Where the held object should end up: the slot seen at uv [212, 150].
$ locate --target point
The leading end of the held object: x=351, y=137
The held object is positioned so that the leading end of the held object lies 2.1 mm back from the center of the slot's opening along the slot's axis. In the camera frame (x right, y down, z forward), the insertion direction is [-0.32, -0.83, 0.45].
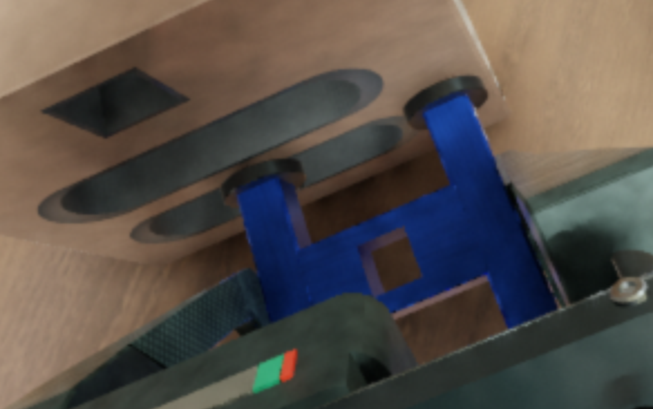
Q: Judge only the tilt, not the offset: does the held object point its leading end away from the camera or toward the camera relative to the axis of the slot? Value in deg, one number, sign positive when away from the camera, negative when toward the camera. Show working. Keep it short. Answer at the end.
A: If it were straight, the held object would be seen about 70° from end-on
It's seen about 71° from end-on
Its rear end leans 71 - 70 = 1° away from the camera, so its leading end points toward the camera
Answer: -1

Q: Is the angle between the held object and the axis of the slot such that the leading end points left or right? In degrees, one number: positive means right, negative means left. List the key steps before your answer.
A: Leading end at x=351, y=137
50 mm back along its center line: x=418, y=330
If it were straight, that would be at x=415, y=331
The difference has a component of 3.4 px right
At about 4.34 px/mm, that's 3.4 / 4.34 = 0.8 mm
Its rear end leans asin(0.8 / 50) = 1° that way, so its leading end points left
Answer: -1

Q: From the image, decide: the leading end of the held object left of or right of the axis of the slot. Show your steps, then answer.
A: Leading end at x=351, y=137, slot at x=212, y=150
Gap along the axis ≈ 2.1 mm
Pushed straight in, it lands at x=348, y=129
Its miss has a component of 137.1 px right
Scale that way ≈ 4.08 px/mm
Offset = 137.1 / 4.08 = 33.6 mm
Answer: right

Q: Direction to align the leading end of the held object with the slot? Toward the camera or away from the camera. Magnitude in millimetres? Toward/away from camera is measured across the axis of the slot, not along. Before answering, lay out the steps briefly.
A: Leading end at x=351, y=137, slot at x=212, y=150
Gap along the axis ≈ 2.1 mm
Pushed straight in, it lands at x=348, y=129
Its miss has a component of 19.6 px away from the camera
Scale that way ≈ 1.5 px/mm
Offset = 19.6 / 1.5 = 13.1 mm
Answer: 13.1 mm toward

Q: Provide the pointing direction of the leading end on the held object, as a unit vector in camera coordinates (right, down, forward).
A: [-0.33, -0.84, 0.43]
